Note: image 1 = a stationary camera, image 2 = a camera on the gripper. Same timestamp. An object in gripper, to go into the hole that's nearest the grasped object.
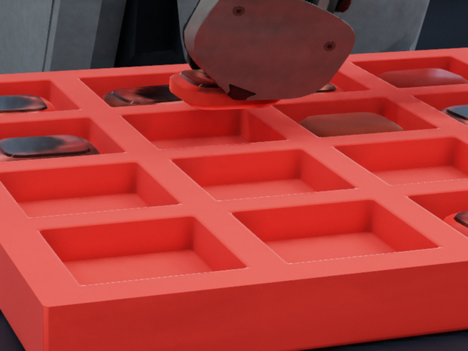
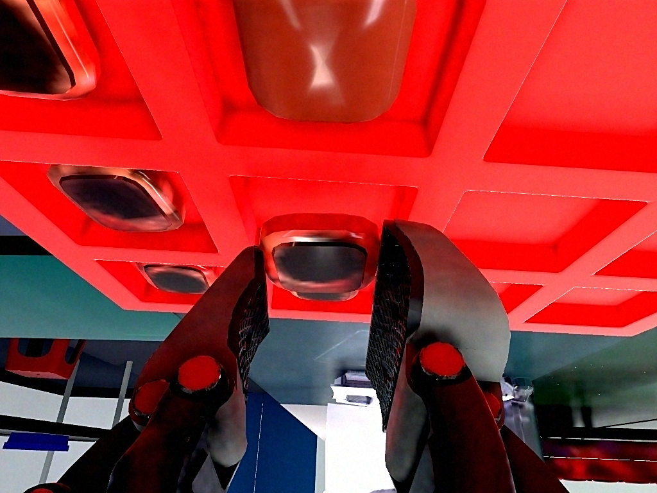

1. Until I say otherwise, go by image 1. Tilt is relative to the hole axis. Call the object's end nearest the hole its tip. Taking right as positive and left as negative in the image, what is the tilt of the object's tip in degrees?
-2°
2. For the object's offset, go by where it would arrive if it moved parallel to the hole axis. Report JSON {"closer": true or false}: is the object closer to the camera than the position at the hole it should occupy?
{"closer": false}
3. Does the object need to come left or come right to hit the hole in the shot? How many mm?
Left, 8.1 mm
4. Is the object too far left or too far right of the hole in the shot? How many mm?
Right, 8.1 mm
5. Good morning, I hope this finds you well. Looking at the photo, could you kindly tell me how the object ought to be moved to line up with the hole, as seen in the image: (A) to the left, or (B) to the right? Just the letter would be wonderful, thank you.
A
